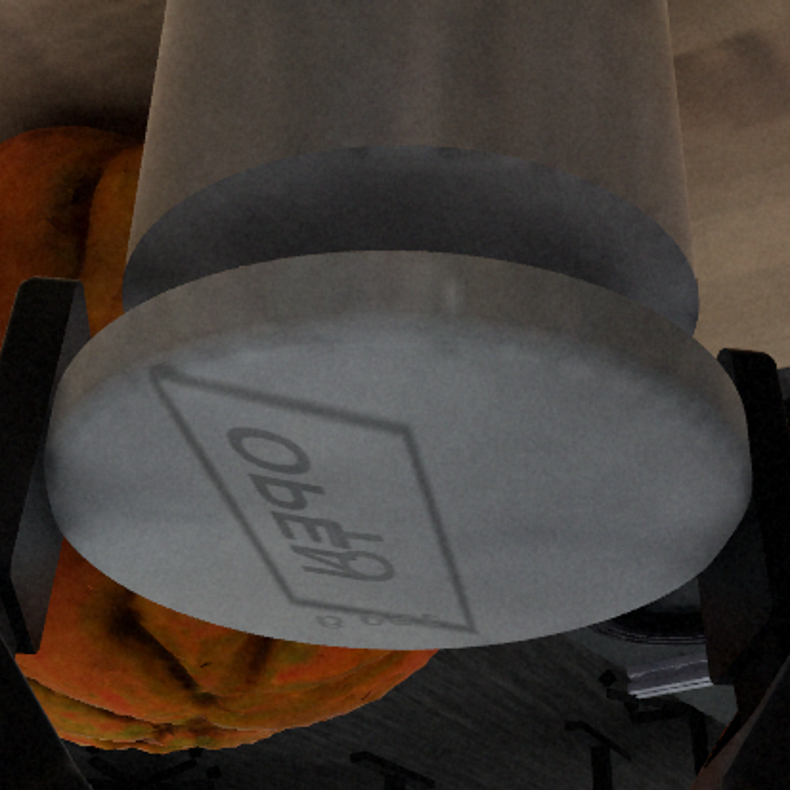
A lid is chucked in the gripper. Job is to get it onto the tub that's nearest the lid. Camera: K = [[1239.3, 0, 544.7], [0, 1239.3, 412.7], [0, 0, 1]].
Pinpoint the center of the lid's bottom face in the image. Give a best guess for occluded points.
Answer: (409, 461)

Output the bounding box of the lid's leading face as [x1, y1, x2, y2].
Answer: [52, 249, 746, 595]

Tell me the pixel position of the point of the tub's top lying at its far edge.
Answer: (414, 454)

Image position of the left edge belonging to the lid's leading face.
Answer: (61, 456)

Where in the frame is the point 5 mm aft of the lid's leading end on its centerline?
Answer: (408, 499)

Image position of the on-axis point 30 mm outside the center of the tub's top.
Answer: (414, 544)

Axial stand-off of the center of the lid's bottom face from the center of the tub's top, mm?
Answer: 21.7 mm

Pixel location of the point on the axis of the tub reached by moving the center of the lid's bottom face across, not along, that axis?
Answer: (415, 481)

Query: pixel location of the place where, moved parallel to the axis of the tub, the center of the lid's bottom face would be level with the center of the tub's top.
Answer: (411, 307)

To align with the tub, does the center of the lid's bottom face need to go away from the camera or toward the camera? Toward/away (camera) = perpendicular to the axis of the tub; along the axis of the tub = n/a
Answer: away

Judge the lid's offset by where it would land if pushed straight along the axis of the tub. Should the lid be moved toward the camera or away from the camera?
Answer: away from the camera

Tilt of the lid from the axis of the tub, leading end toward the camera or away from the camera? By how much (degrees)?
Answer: away, 4 degrees

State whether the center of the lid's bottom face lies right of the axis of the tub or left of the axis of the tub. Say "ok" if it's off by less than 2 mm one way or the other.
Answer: ok

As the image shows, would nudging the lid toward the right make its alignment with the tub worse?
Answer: No
